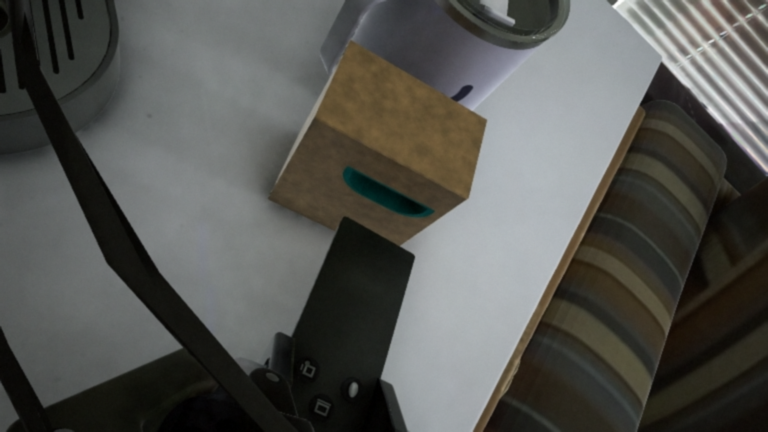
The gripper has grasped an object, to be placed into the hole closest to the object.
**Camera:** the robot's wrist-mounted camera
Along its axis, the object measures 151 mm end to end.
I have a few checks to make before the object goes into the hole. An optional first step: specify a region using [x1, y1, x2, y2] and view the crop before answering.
[210, 62, 580, 432]
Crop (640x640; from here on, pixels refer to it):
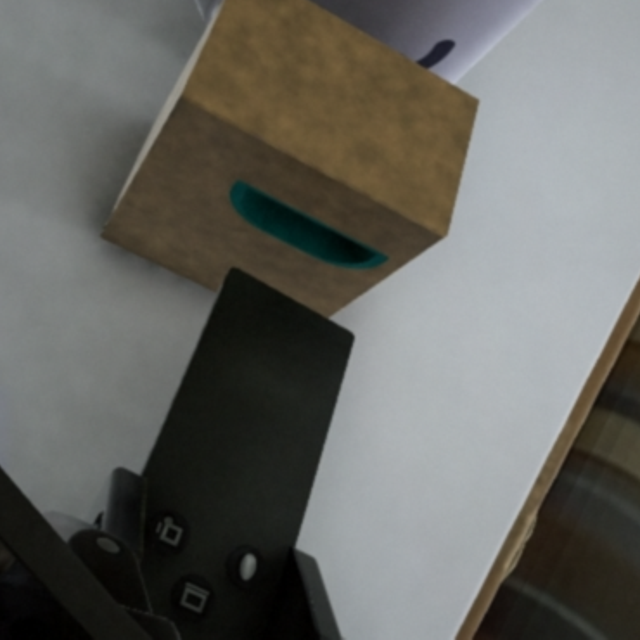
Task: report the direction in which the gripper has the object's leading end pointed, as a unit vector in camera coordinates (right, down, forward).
[0.27, -0.73, 0.63]
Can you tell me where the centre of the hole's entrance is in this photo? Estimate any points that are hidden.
(302, 232)
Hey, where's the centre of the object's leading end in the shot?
(284, 310)
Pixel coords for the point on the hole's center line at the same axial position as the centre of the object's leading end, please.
(282, 289)
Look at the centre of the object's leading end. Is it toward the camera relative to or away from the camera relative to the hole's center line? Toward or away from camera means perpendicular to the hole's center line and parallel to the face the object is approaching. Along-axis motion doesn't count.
Away
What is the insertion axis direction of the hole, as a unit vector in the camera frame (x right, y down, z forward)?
[0.27, -0.83, 0.49]
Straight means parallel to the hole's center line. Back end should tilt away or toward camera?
away
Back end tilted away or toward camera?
toward
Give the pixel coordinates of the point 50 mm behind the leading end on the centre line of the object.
(223, 478)
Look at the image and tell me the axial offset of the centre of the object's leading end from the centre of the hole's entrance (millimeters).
18 mm
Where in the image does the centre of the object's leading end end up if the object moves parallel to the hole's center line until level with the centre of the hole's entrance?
(302, 254)
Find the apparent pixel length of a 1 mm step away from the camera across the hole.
2.0
